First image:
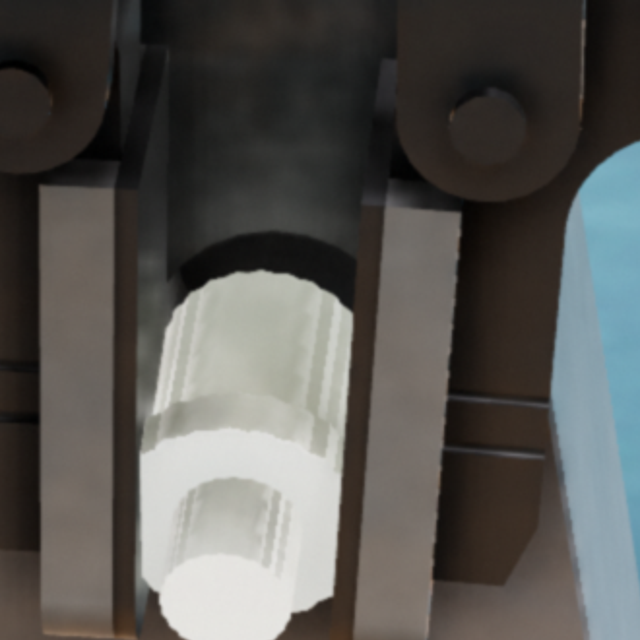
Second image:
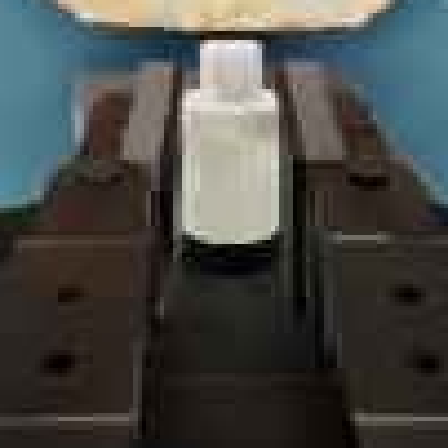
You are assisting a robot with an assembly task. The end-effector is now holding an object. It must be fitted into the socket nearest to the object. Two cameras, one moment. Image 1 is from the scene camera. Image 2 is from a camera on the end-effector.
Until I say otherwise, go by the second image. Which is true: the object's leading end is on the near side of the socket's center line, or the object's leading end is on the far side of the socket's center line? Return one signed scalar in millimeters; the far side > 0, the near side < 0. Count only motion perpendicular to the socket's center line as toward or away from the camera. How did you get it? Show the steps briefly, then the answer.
The second image: leading end at [229, 228], socket at [226, 241]
The first image: leading end at [267, 344], socket at [277, 348]
Let g be the gap along the axis, d the offset away from the second image's camera, and s the offset to the right in the second image
s ≈ 0.5 mm
In the second image it looks 1.9 mm out along the axis: 0.84 g + 0.55 d = 1.9
In the first image it looks -0.1 mm out along the axis: 0.45 g + 0.88 d + 0.13 s = -0.1
Solving: g = 3.6 mm, d = -2.0 mm
=> -2.0

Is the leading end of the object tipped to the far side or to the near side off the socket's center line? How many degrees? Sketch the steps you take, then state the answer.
Leading end at [229, 228]
20 mm back along its center line: [231, 97]
If it were straight, that would be at [232, 108]
The difference has a component of 13.6 px to the far side
At about 2.98 px/mm, that's 13.6 / 2.98 = 4.6 mm
Its tail end leans asin(4.6 / 20) = 13° that way, so its leading end points to the near side
=> Near side, 13 deg

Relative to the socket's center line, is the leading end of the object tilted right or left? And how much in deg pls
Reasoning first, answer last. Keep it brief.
Leading end at [229, 228]
20 mm back along its center line: [231, 97]
If it were straight, that would be at [232, 108]
The difference has a component of 1.9 px left
At about 6.76 px/mm, that's 1.9 / 6.76 = 0.3 mm
Its tail end leans asin(0.3 / 20) = 1° that way, so its leading end points right
=> Right, 1 deg
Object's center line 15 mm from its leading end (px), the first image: [245, 480]
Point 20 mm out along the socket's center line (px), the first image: [247, 475]
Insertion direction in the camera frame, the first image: [0.16, -0.47, 0.87]
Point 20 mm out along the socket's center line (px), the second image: [229, 124]
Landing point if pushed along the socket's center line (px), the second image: [229, 249]
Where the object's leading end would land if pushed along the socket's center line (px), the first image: [272, 322]

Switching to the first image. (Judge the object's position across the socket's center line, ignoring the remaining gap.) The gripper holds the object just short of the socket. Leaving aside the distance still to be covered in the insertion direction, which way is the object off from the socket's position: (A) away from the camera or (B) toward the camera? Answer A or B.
B
